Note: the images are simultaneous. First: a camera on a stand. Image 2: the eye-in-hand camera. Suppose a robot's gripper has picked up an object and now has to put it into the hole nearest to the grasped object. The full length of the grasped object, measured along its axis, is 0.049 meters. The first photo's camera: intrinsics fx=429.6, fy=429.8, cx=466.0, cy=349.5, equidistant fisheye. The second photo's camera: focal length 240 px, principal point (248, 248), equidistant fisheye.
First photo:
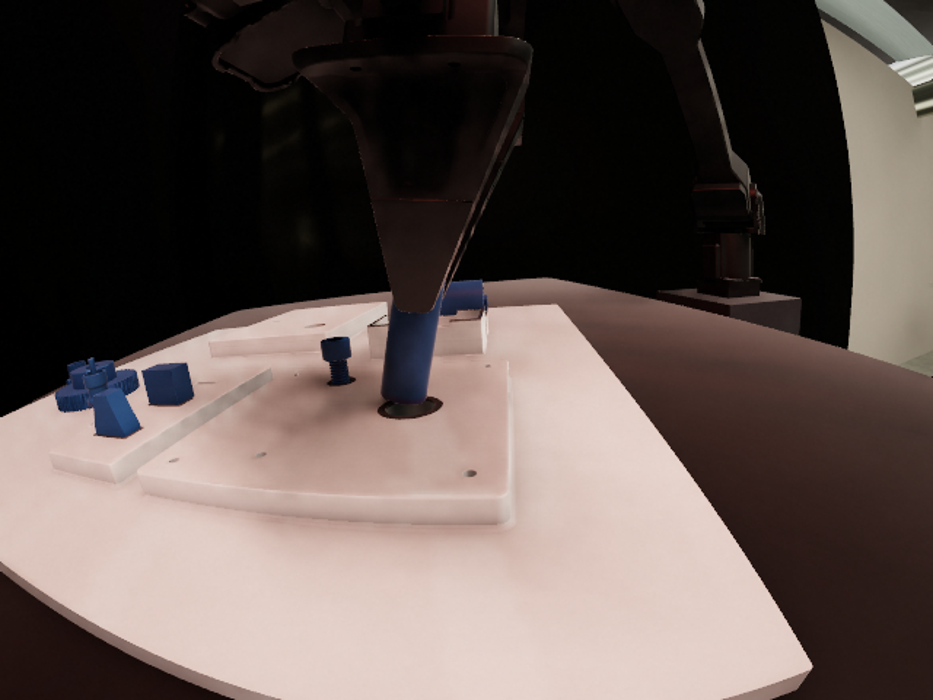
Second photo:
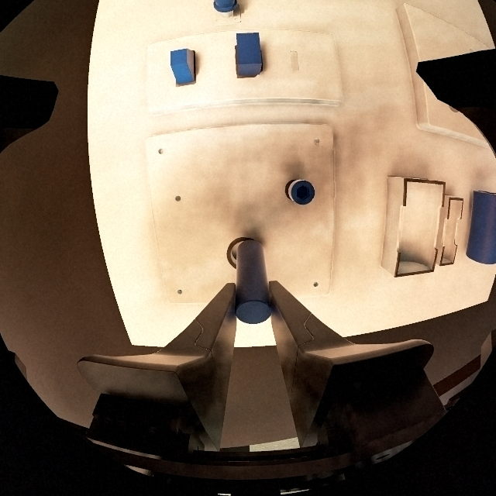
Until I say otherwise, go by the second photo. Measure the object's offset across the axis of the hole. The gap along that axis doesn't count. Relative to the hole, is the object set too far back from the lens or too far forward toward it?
Too far forward toward the lens, 3 mm.
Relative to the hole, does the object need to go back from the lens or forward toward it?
Back from the lens, 3 mm.
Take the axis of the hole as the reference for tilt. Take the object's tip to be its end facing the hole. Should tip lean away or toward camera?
away
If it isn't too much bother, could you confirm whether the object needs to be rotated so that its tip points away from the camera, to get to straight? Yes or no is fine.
Yes
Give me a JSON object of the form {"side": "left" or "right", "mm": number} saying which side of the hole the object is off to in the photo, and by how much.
{"side": "right", "mm": 3}
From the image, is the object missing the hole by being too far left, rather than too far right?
No
